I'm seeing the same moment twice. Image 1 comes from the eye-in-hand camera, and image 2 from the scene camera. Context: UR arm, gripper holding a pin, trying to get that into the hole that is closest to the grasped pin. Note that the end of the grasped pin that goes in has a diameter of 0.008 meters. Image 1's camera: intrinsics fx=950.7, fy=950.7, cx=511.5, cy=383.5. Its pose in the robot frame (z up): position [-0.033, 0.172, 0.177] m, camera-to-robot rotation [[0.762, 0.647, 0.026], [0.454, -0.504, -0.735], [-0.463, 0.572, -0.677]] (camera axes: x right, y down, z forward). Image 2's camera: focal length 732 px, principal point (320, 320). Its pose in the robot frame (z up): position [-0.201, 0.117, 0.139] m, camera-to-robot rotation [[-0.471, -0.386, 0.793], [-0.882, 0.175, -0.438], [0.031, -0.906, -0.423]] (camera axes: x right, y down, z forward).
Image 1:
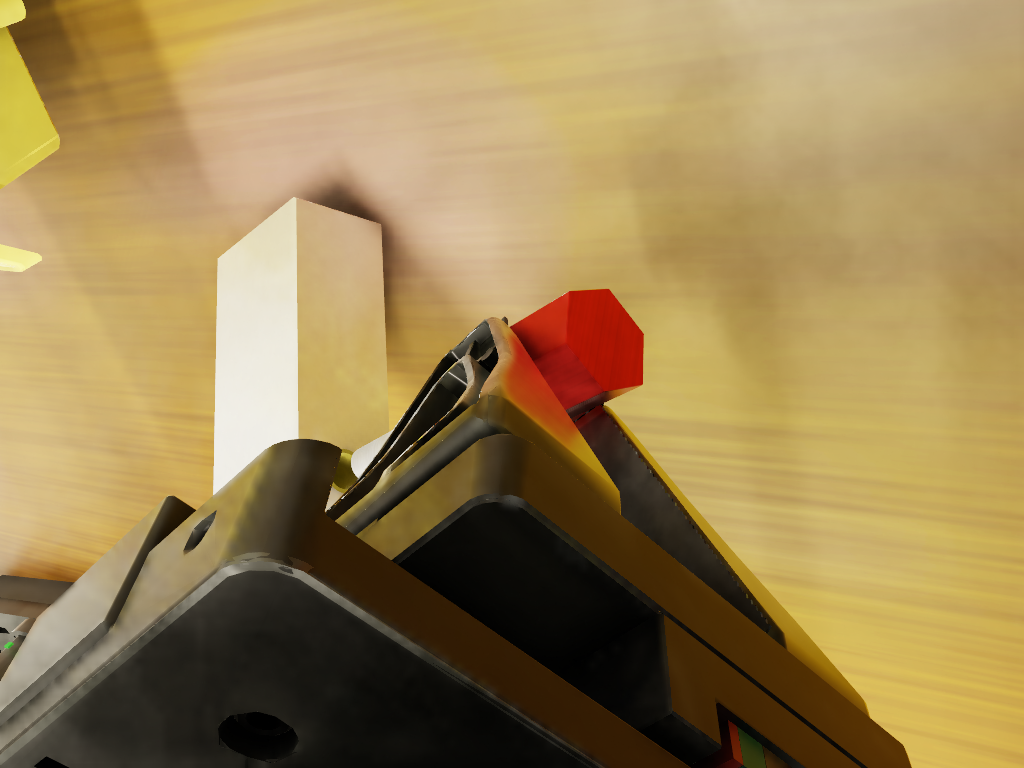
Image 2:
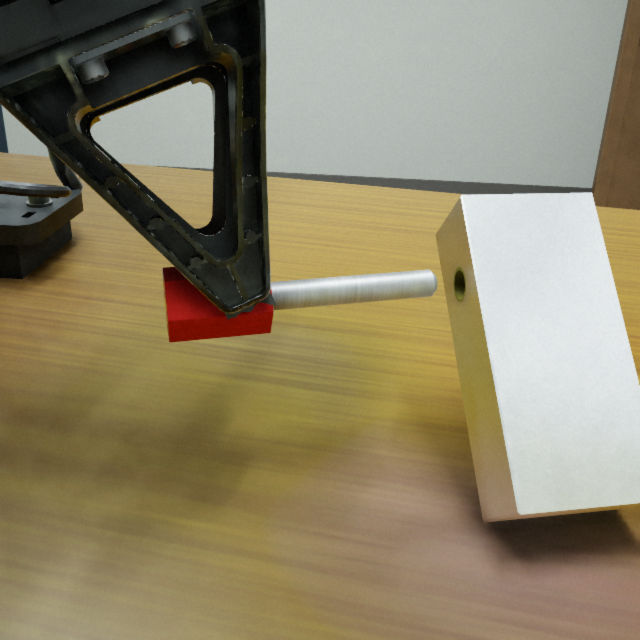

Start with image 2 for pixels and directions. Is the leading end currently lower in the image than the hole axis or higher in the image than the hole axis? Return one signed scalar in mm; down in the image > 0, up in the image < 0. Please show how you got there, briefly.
Leading end at (434, 282), hole at (459, 284)
Gap along the axis ≈ 7.9 mm
Pushed straight in, it lands at (459, 281)
Its miss has a component of 2.8 px up in the image
Scale that way ≈ 3.37 px/mm
Offset = 2.8 / 3.37 = 0.8 mm
Final answer: -0.8
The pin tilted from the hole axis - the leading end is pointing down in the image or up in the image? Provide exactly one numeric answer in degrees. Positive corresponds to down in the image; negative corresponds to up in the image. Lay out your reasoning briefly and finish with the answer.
Leading end at (434, 282)
50 mm back along its center line: (267, 296)
If it were straight, that would be at (265, 289)
The difference has a component of 7.4 px down in the image
At about 3.55 px/mm, that's 7.4 / 3.55 = 2.1 mm
Its rear end leans asin(2.1 / 50) = 2° that way, so its leading end points up in the image
Final answer: -2
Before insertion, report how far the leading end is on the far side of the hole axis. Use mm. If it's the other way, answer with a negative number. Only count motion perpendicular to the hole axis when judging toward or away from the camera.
0.0
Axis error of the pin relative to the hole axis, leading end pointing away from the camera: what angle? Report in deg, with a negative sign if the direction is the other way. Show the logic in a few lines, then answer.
If it were straight, the pin would be seen about 71° from end-on
It's seen about 68° from end-on
Its rear end leans 71 - 68 = 3° closer to the camera, so its leading end points farther from the camera
Final answer: 3
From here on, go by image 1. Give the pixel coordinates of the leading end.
(363, 466)
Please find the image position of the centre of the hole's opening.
(345, 471)
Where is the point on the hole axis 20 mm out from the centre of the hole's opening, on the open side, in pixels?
(395, 451)
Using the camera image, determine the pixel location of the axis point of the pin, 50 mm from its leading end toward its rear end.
(502, 393)
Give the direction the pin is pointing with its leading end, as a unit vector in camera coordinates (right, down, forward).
[-0.64, 0.34, 0.69]
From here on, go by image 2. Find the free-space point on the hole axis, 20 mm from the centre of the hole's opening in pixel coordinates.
(394, 287)
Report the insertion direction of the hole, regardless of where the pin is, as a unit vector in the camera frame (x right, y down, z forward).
[0.98, -0.05, 0.17]
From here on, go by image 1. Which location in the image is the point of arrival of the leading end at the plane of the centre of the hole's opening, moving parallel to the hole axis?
(343, 474)
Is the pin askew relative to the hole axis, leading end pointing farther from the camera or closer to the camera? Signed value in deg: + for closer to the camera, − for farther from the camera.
-1
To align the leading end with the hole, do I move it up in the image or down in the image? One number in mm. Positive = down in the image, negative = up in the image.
-0.6
